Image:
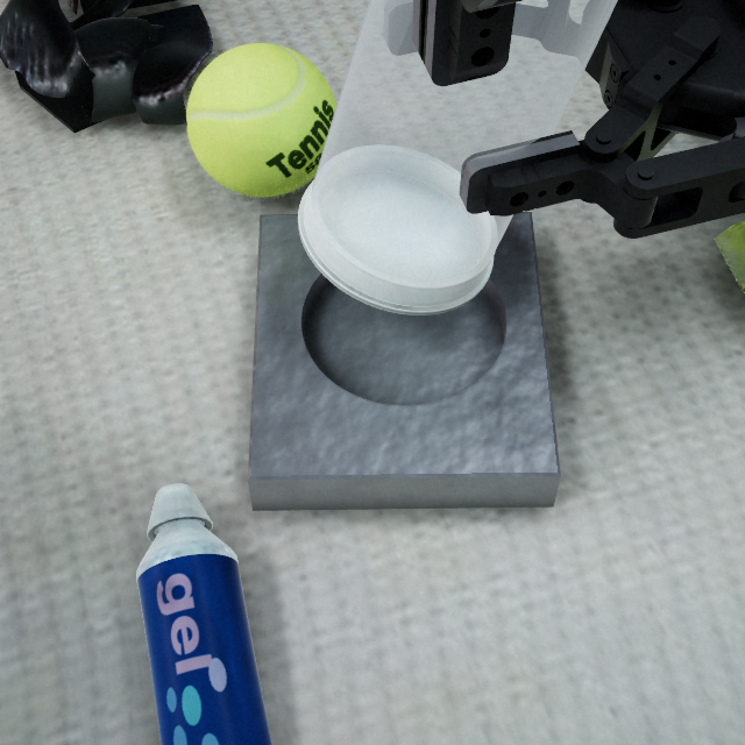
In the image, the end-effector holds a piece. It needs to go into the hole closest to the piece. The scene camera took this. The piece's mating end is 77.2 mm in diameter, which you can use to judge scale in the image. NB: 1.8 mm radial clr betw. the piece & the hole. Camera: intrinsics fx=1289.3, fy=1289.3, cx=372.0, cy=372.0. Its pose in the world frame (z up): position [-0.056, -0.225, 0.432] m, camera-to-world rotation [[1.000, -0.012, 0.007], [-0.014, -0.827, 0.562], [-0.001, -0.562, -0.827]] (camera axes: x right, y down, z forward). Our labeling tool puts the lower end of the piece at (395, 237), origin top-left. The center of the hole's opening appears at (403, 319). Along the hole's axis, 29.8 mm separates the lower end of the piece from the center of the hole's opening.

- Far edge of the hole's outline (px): (405, 240)
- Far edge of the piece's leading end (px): (396, 168)
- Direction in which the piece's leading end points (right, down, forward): [-0.26, 0.60, 0.76]
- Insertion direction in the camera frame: [0.00, 0.56, 0.83]
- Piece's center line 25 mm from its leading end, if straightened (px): (396, 193)
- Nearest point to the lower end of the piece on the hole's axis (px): (405, 272)
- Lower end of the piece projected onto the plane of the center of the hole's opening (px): (394, 285)

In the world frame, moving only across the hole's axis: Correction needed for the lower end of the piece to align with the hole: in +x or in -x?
+x

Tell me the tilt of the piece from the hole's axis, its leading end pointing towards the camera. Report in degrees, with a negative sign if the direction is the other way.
4.4

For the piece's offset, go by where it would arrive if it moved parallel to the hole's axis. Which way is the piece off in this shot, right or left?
It's off to the left.

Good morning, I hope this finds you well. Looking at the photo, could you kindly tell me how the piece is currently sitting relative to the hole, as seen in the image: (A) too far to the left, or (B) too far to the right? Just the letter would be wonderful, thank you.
A

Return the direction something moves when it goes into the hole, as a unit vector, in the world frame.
[0.00, 0.00, -1.00]

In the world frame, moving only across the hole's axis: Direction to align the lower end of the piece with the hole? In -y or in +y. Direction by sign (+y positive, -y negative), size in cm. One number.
-1.7

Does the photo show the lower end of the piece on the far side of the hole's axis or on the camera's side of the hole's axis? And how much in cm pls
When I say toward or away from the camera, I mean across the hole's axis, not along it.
1.7 cm to the far side
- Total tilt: 15.9°
